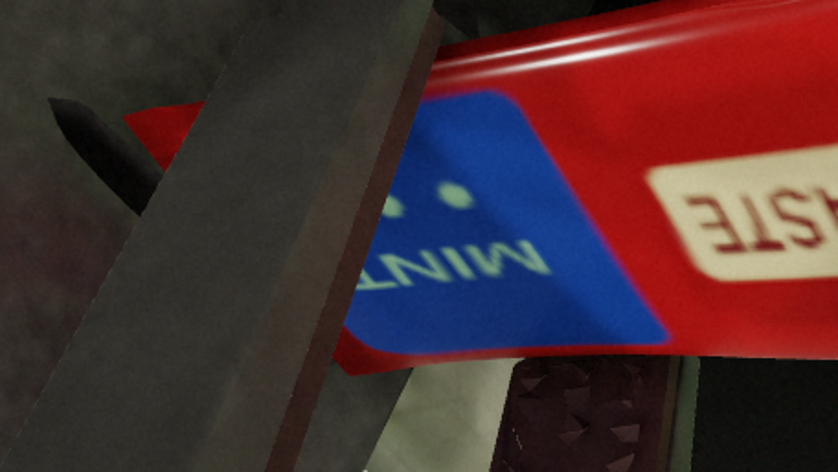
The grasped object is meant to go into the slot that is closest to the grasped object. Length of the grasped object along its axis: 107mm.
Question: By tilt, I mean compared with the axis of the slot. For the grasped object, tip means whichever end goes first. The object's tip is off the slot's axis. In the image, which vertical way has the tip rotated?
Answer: Up
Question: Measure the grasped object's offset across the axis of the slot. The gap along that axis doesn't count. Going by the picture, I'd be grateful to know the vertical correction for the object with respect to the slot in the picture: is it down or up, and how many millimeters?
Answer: Up, 4 mm
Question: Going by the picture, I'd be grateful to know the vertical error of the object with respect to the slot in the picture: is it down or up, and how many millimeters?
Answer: Down, 4 mm
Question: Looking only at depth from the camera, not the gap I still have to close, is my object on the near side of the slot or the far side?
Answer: It's on the far side.
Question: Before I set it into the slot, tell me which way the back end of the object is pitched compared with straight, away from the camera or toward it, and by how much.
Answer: Away from the camera by 7.6°
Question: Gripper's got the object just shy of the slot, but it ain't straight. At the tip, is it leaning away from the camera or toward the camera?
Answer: Toward
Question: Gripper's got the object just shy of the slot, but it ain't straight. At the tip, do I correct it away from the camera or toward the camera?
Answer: Away
